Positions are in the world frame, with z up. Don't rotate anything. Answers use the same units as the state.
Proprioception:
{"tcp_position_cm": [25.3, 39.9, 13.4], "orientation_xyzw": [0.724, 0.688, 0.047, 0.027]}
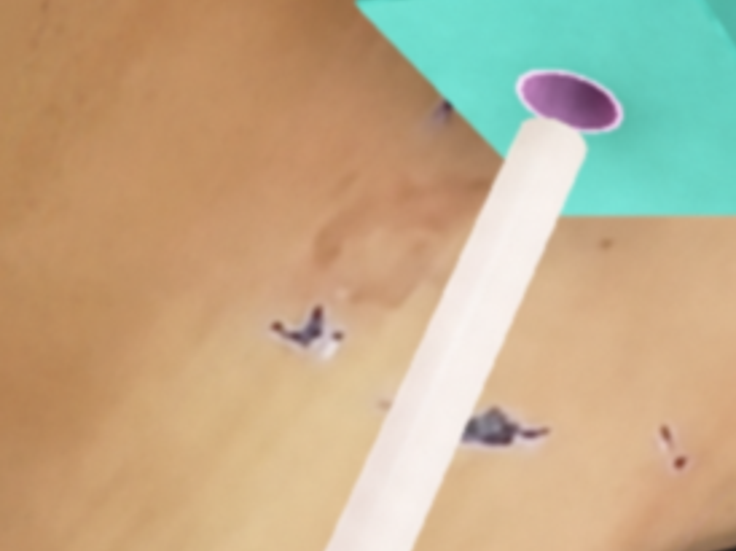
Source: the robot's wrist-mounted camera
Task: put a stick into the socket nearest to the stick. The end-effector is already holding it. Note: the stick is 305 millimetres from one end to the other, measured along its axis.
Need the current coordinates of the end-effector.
[25.3, 39.9, 13.4]
